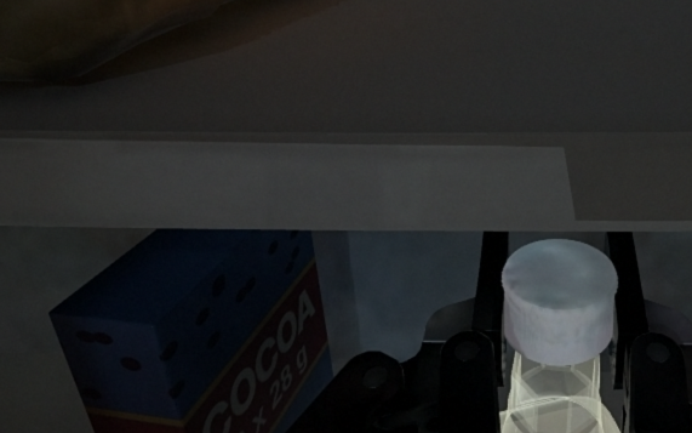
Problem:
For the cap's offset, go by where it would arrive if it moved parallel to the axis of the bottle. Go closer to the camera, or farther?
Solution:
Closer.
